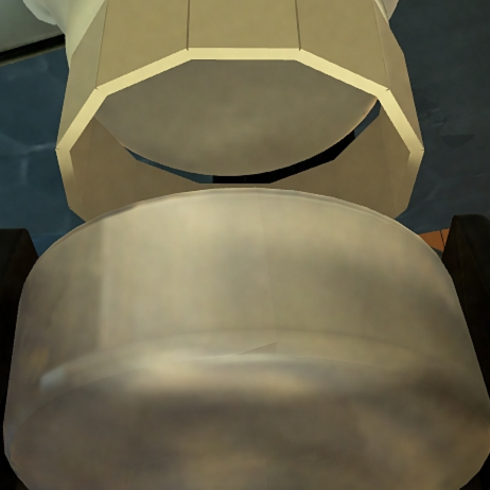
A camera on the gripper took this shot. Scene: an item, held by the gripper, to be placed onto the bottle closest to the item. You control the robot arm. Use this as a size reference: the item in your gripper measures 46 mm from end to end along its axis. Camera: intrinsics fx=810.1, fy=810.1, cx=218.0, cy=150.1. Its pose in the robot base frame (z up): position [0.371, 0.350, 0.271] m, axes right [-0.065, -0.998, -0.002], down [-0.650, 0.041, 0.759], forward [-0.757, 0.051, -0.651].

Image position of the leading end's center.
(236, 308)
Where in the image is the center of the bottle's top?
(239, 179)
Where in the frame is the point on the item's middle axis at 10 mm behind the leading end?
(235, 400)
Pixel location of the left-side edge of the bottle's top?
(59, 182)
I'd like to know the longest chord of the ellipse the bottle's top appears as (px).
363
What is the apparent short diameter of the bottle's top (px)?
229
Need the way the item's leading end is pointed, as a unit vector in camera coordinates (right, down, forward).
[0.02, -0.75, 0.66]
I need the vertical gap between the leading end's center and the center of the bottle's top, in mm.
12.1
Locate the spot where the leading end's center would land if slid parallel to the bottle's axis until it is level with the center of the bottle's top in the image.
(234, 214)
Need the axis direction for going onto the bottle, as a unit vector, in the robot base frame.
[0.00, 0.00, -1.00]
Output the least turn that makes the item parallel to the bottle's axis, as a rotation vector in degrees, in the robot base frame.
[1, -1, 0]
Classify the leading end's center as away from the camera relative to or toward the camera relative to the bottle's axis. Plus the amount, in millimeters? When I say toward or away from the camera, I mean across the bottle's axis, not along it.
6.3 mm away
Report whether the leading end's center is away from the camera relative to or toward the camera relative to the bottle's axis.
away
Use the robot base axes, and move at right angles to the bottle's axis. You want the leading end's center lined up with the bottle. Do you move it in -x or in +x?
+x
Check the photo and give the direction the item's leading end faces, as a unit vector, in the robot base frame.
[-0.01, -0.01, -1.00]
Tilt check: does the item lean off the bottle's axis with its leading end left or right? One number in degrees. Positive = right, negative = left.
+1
